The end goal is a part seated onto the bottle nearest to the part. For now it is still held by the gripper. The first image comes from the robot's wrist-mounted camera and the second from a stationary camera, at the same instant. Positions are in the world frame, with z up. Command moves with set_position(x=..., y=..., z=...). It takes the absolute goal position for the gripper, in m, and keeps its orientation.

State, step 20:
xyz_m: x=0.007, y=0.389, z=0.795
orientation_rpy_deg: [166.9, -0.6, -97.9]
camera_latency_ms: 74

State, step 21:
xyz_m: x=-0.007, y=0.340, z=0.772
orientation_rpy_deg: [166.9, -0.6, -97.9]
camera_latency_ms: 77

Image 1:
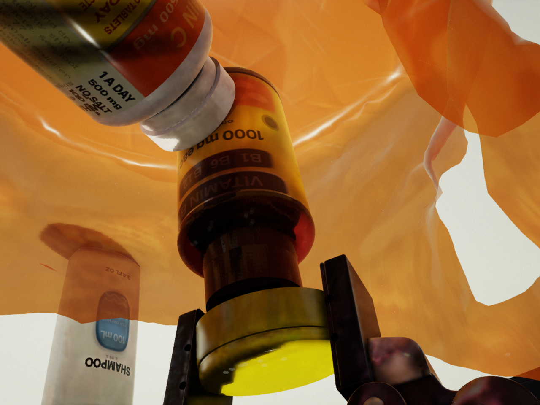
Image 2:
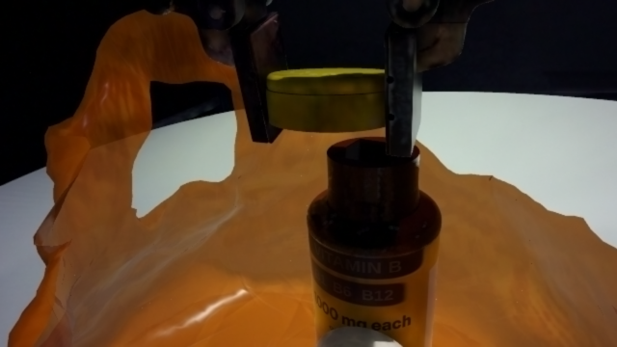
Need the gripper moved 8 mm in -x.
set_position(x=-0.015, y=0.340, z=0.772)
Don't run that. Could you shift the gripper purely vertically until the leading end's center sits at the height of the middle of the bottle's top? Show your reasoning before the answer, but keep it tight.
Now at x=-0.007, y=0.340, z=0.772
Move by x=0.000, y=0.000, z=-0.015
x: -0.007 + 0.000 = -0.007
y: 0.340 + 0.000 = 0.340
z: 0.772 - 0.015 = 0.757
Final answer: set_position(x=-0.007, y=0.340, z=0.757)
